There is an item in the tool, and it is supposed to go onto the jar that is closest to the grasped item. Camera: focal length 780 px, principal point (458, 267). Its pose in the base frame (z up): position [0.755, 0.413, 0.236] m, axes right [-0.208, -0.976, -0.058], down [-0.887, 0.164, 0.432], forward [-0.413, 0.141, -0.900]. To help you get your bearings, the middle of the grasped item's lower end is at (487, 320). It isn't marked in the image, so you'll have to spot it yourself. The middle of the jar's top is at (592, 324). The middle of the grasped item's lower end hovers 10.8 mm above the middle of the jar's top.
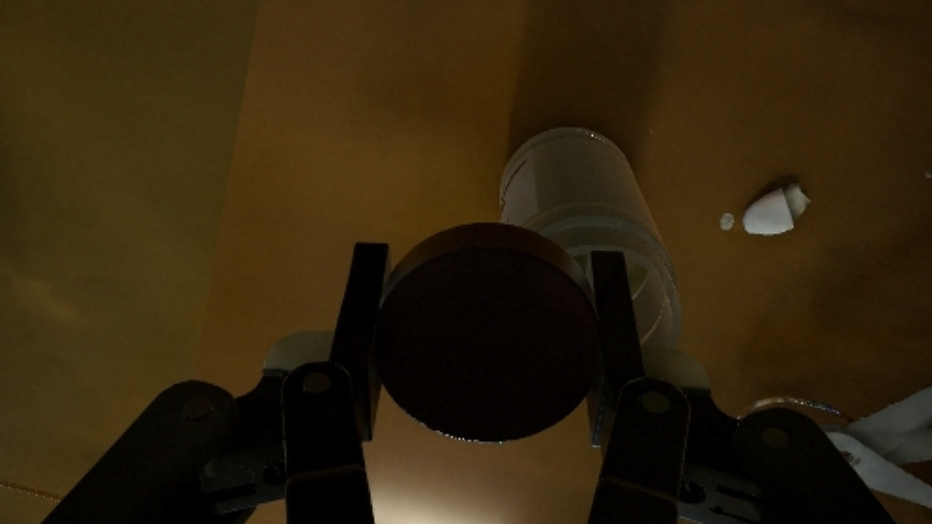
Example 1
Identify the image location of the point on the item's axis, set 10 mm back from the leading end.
(486, 347)
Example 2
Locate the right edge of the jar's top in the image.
(682, 318)
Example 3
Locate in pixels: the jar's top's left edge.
(504, 330)
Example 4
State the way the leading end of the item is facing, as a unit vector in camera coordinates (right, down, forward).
[0.04, -0.45, 0.89]
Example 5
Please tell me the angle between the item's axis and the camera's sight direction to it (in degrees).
30.4°
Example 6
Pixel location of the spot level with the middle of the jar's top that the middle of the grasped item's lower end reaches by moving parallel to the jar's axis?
(488, 296)
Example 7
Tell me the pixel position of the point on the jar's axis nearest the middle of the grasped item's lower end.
(597, 350)
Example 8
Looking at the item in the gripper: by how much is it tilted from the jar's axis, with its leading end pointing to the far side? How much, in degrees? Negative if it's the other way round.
-0.9
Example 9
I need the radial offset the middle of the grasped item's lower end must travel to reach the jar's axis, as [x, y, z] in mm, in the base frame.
[-10.9, -21.0, 0.0]
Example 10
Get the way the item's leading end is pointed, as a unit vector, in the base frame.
[0.02, 0.01, -1.00]
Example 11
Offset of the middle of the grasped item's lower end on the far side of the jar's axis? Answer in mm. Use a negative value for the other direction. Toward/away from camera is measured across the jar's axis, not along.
-8.8
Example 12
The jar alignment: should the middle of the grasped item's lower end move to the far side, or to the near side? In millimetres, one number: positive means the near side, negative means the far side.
-8.8
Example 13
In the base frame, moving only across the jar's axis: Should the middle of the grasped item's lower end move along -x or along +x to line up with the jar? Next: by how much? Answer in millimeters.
-x, 10.9 mm
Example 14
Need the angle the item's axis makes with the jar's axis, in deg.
1.2°
